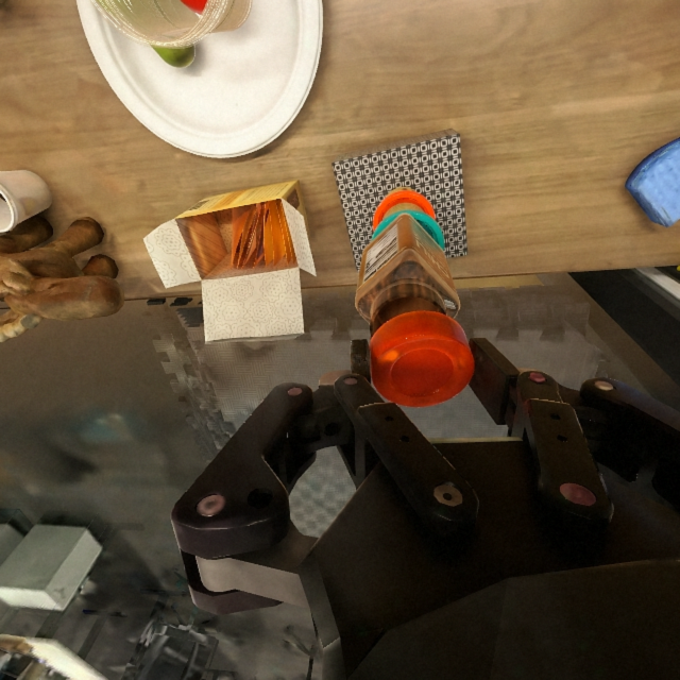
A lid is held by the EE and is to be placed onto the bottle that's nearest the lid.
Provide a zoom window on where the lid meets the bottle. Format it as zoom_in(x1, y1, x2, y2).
zoom_in(310, 240, 470, 400)
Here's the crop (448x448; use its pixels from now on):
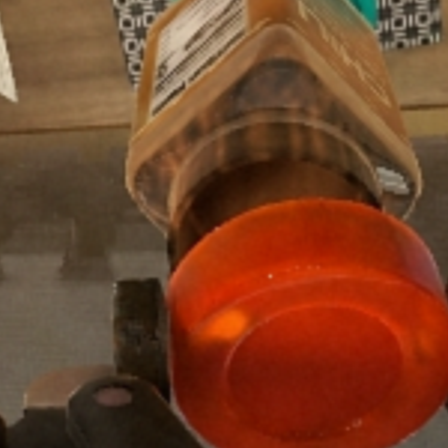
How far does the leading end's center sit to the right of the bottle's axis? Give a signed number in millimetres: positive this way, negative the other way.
3.0
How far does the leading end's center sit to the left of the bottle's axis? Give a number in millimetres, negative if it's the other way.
-3.0
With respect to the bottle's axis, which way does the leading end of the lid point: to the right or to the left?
left
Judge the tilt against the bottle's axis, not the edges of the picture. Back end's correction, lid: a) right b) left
b
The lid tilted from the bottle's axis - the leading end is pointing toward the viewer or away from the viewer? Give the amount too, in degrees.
toward, 7°
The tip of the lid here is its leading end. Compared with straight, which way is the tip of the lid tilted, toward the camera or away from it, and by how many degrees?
Toward the camera, 7°
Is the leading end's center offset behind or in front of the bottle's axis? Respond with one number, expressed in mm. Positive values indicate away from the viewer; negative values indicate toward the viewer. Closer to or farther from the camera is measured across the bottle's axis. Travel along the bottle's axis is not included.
4.2
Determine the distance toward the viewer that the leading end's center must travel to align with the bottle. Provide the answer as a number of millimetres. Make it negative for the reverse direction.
4.2
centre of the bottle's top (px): (275, 250)
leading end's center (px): (299, 310)
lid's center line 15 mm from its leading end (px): (315, 375)
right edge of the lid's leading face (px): (441, 290)
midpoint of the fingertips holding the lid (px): (296, 325)
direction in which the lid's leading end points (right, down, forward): [0.00, -0.64, 0.77]
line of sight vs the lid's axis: 42°
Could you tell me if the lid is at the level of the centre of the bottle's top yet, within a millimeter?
no
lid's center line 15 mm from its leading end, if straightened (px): (305, 367)
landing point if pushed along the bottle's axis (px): (295, 269)
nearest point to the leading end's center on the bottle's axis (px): (279, 290)
